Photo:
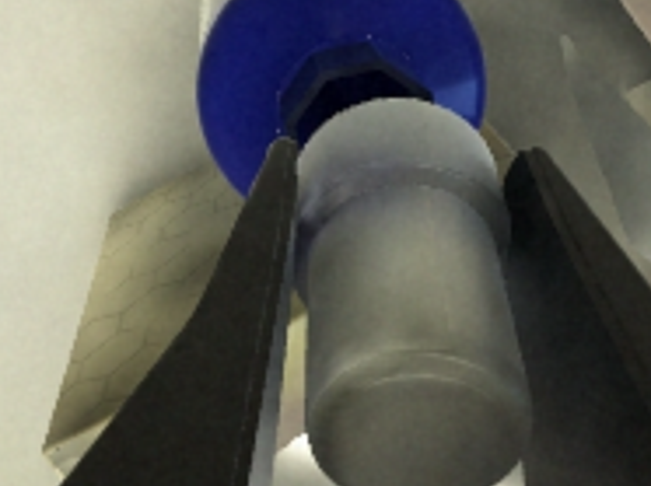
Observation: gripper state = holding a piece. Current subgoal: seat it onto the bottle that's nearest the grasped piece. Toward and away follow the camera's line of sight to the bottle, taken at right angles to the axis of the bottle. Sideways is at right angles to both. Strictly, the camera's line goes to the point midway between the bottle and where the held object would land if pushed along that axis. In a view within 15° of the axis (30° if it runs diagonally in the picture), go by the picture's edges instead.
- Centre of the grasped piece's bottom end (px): (394, 190)
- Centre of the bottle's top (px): (364, 138)
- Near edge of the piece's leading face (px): (347, 107)
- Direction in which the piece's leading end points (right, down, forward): [0.00, -0.54, 0.84]
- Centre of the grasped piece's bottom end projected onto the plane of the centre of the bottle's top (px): (381, 167)

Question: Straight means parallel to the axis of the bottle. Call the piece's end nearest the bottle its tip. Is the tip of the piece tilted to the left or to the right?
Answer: The tip is tilted to the right.

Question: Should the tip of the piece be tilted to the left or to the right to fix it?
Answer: The tip should be tilted to the left.

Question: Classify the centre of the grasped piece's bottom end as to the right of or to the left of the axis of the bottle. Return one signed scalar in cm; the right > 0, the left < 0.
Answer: 0.03

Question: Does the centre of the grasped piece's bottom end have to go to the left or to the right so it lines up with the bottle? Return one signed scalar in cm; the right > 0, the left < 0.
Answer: -0.03

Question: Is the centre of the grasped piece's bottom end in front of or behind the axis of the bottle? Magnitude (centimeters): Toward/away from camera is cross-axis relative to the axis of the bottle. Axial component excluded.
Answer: Behind, 0.53 cm

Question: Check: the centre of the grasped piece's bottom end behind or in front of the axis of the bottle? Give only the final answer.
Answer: Behind

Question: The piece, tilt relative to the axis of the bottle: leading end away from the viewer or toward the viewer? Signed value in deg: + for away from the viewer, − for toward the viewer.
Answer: -7

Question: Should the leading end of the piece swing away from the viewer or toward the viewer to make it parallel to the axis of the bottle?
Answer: Away
